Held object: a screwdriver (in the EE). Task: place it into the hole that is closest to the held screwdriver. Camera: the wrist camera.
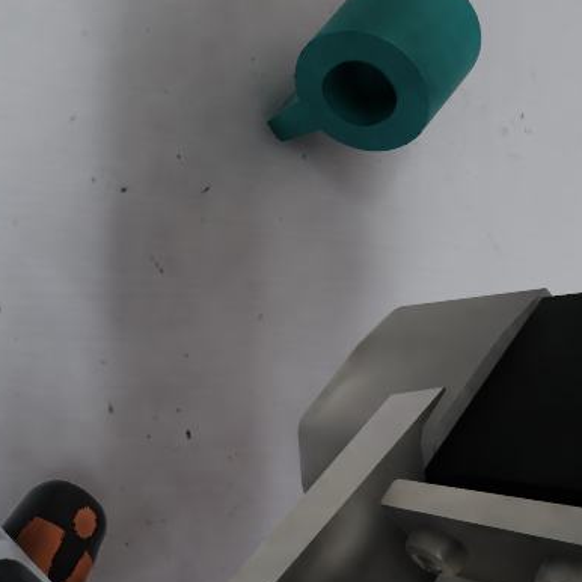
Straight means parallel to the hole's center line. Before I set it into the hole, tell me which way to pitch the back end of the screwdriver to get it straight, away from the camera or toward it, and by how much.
Away from the camera by 20.8°
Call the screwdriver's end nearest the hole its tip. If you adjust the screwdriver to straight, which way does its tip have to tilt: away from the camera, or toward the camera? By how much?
Toward the camera, 20.8 degrees
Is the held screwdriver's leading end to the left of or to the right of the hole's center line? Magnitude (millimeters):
Right, 11.8 mm
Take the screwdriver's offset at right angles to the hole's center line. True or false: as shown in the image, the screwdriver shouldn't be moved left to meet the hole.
False
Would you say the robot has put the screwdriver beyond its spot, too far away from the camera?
No
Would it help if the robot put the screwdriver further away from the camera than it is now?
Yes
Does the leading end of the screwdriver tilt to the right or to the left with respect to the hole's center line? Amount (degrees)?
Left, 7.6 deg
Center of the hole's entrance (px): (358, 94)
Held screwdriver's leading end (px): (75, 497)
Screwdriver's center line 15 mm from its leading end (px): (47, 545)
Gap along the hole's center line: 163.9 mm
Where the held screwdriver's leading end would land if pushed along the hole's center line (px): (414, 85)
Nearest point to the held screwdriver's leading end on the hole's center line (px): (36, 474)
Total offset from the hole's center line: 19.7 mm
